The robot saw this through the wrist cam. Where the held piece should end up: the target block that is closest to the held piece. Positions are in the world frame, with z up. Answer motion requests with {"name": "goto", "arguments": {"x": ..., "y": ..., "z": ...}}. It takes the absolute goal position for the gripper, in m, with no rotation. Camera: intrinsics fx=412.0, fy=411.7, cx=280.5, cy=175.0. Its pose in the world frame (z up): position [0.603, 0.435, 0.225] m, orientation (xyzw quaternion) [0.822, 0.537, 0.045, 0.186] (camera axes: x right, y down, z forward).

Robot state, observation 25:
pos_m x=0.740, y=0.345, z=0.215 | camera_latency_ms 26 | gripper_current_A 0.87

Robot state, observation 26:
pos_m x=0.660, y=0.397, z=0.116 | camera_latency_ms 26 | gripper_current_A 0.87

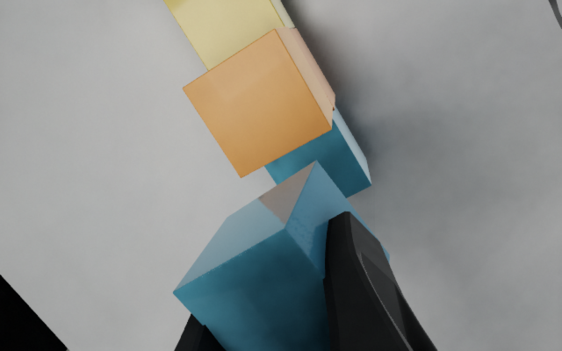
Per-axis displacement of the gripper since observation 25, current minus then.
x=-0.080, y=0.052, z=-0.099
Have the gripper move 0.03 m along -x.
{"name": "goto", "arguments": {"x": 0.630, "y": 0.397, "z": 0.116}}
